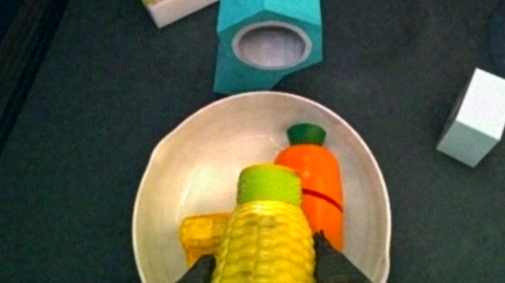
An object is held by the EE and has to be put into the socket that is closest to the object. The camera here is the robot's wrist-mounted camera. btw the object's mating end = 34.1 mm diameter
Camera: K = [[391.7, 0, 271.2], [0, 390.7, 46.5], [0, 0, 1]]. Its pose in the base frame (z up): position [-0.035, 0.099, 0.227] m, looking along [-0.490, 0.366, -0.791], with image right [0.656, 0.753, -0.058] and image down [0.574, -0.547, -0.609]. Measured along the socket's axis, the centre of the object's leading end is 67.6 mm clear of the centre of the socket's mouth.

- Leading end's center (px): (269, 175)
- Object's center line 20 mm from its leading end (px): (268, 228)
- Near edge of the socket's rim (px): (272, 25)
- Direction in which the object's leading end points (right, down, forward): [0.03, -0.78, 0.63]
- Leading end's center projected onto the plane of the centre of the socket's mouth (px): (271, 44)
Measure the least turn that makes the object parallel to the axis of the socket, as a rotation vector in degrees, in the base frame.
[1, 1, 1]
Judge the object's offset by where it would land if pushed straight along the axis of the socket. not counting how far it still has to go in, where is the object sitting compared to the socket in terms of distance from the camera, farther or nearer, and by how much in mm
nearer, 2 mm
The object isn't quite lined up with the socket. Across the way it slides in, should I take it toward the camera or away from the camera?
away
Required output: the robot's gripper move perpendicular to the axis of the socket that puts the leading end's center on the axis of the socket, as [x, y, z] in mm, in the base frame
[0.1, 0.1, -2.5]
